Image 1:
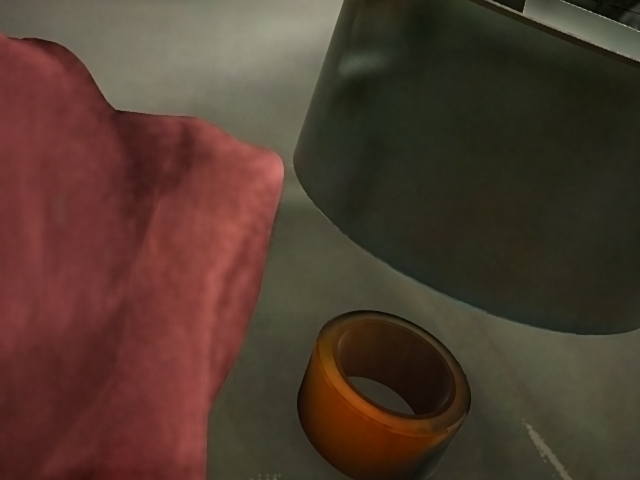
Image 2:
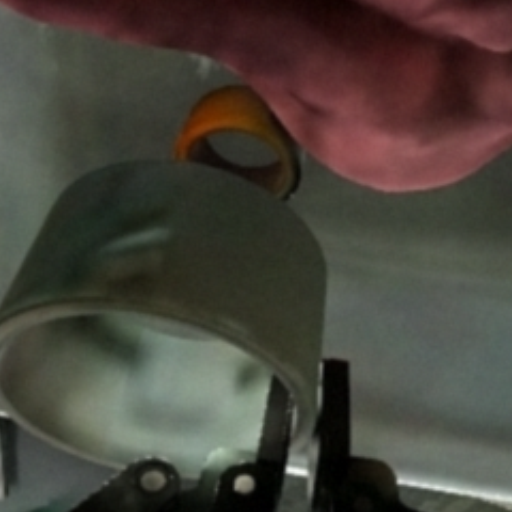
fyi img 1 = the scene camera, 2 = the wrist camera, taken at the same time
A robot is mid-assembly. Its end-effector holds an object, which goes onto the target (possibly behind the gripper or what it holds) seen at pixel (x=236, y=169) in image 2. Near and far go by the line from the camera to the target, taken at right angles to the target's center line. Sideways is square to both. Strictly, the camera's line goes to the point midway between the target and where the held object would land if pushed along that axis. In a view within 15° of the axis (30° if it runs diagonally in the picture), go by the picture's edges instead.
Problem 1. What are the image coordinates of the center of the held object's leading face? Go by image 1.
(473, 213)

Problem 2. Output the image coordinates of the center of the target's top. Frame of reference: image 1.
(395, 365)

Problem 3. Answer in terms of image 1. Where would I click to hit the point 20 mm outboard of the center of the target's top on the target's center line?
(419, 311)

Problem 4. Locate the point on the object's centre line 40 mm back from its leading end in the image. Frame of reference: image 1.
(558, 43)

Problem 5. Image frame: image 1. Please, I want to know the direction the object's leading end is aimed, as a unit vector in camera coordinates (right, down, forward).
[-0.31, 0.82, 0.47]

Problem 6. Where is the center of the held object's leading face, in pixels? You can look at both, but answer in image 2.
(188, 268)

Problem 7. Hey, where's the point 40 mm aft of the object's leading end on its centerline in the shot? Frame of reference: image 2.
(154, 386)

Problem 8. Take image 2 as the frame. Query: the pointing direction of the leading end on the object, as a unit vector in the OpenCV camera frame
[0.08, -0.70, 0.71]

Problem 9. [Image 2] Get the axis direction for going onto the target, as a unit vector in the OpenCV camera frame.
[0.10, -0.64, 0.76]

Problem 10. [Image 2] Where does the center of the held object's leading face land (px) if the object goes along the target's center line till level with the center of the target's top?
(225, 164)

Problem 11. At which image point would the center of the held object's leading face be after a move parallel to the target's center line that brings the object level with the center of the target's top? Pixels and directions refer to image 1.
(397, 377)

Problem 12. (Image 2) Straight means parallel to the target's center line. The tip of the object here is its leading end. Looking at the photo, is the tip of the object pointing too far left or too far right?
It's pointing too far left.

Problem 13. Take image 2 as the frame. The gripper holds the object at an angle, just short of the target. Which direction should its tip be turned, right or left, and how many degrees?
Right, 3 degrees

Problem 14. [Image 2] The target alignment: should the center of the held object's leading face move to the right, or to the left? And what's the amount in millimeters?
right, 4.4 mm

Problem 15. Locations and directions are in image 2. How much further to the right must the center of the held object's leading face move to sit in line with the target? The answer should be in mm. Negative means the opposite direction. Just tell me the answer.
4.4

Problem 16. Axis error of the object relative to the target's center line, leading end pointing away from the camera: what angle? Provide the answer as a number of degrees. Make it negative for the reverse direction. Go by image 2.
-4

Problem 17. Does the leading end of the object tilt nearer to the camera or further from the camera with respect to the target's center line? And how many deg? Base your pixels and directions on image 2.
nearer, 4 degrees
